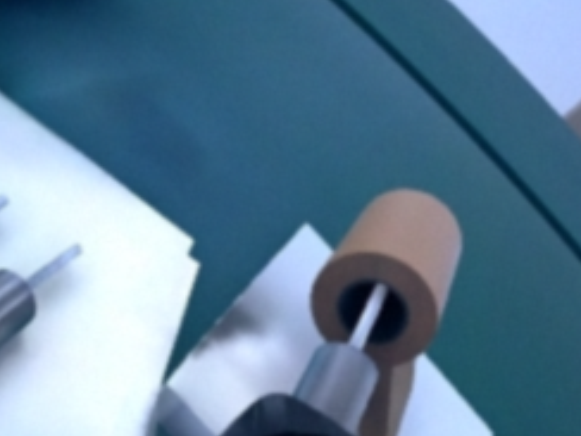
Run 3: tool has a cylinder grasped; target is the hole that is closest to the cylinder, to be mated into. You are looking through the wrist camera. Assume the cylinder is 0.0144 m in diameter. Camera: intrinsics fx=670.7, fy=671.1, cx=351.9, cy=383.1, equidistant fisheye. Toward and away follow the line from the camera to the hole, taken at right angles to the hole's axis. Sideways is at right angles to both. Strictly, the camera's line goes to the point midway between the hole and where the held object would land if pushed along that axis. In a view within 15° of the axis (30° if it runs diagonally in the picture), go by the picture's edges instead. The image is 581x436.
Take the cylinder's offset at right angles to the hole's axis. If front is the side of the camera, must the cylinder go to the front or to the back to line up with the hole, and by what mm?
To the back, 7.9 mm.
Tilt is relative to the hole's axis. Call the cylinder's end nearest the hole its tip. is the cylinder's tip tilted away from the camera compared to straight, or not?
no
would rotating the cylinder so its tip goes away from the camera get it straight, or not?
yes
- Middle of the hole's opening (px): (372, 312)
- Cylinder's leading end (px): (382, 287)
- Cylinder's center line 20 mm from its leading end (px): (355, 344)
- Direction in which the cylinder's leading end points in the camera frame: [0.32, -0.72, 0.61]
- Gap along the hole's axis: 0.7 mm
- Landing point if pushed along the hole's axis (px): (383, 286)
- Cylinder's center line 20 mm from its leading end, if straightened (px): (362, 328)
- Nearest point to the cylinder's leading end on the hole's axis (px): (371, 313)
